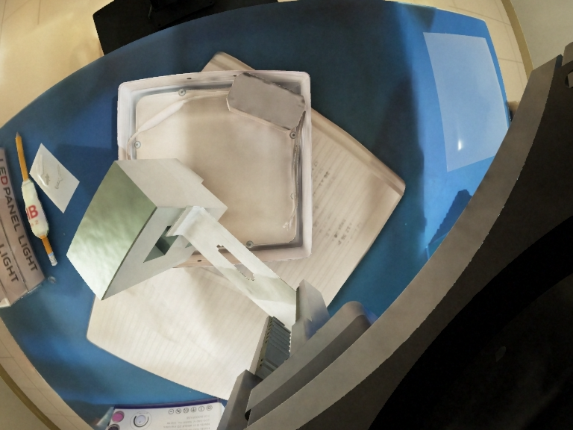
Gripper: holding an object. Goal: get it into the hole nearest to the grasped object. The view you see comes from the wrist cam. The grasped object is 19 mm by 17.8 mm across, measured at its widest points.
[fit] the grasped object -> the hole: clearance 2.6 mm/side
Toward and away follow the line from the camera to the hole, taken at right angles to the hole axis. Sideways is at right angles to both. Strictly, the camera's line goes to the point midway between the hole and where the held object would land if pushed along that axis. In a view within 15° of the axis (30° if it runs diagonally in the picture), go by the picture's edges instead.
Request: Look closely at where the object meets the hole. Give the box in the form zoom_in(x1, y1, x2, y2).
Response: zoom_in(100, 170, 280, 350)
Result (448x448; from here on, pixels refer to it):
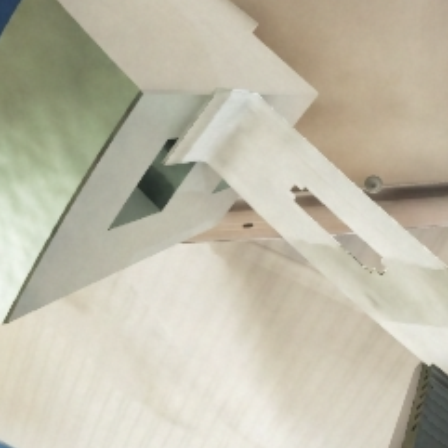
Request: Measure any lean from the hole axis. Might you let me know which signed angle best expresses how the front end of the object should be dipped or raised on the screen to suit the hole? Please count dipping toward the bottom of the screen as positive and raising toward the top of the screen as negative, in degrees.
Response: +2°
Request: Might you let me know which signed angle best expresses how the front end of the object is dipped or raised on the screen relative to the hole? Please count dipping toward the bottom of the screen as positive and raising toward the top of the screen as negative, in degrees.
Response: -2°
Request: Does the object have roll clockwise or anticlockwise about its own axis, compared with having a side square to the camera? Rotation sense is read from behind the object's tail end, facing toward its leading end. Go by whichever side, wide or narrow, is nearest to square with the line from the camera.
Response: anticlockwise
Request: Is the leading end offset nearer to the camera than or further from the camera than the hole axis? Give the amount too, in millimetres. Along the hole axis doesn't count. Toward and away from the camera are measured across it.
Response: 6.1 mm nearer
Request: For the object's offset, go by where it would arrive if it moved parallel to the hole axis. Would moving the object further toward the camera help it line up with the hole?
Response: No
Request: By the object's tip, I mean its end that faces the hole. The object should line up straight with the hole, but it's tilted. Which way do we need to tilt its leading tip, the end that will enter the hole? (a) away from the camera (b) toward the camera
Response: b
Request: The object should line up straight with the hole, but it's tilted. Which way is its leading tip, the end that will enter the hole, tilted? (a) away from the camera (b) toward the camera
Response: a
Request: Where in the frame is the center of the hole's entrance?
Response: [164, 179]
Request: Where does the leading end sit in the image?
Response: [209, 125]
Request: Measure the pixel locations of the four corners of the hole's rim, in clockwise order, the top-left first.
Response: [168, 139], [218, 132], [161, 211], [107, 230]
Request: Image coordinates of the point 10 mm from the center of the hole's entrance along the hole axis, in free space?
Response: [197, 211]
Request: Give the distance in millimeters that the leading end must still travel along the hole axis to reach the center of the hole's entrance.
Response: 1.2 mm
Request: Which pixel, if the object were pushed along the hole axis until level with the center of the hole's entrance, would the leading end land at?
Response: [205, 121]
